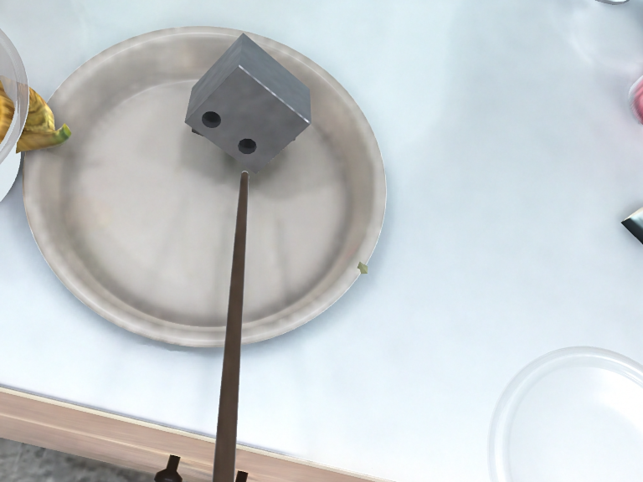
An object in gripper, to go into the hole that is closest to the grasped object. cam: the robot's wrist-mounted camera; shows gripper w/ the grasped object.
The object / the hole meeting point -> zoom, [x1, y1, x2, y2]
[190, 110, 300, 220]
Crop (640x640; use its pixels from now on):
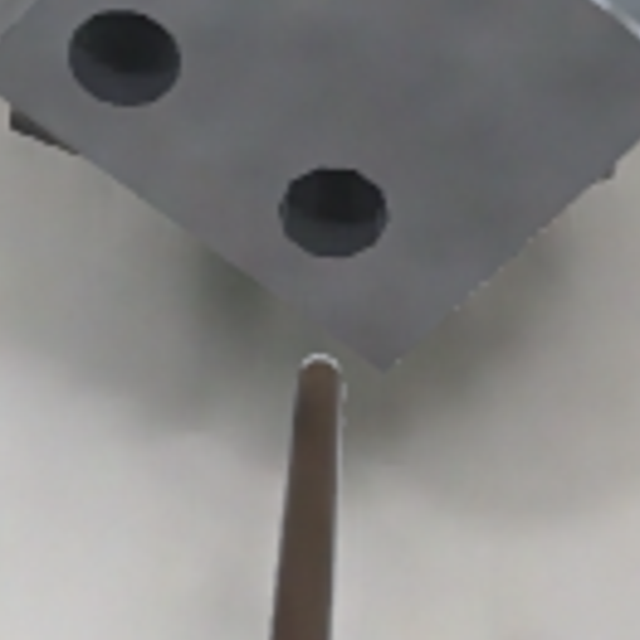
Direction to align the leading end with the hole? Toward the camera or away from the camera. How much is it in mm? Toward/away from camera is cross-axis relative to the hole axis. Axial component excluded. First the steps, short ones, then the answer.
Leading end at [320, 368], hole at [333, 213]
Gap along the axis ≈ 20.7 mm
Pushed straight in, it lands at [332, 230]
Its miss has a component of 17.5 px away from the camera
Scale that way ≈ 9.44 px/mm
Offset = 17.5 / 9.44 = 1.9 mm
Answer: toward, 1.9 mm
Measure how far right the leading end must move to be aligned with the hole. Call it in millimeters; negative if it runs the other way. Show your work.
Leading end at [320, 368], hole at [333, 213]
Gap along the axis ≈ 20.7 mm
Pushed straight in, it lands at [332, 230]
Its miss has a component of 0.1 px left
Scale that way ≈ 11.47 px/mm
Offset = 0.1 / 11.47 = 0.0 mm
Answer: 0.0
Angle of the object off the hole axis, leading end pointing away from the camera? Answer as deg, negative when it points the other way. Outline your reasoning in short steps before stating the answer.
If it were straight, the object would be seen about 36° from end-on
It's seen about 39° from end-on
Its tail end leans 39 - 36 = 3° away from the camera, so its leading end points toward the camera
Answer: -3
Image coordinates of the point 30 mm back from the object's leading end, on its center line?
[303, 609]
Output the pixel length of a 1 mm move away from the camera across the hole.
9.5
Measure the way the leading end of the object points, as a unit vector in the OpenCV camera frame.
[-0.04, -0.71, 0.71]
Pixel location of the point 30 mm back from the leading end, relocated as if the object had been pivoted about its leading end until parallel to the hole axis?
[301, 593]
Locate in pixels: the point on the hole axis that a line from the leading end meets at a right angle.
[321, 351]
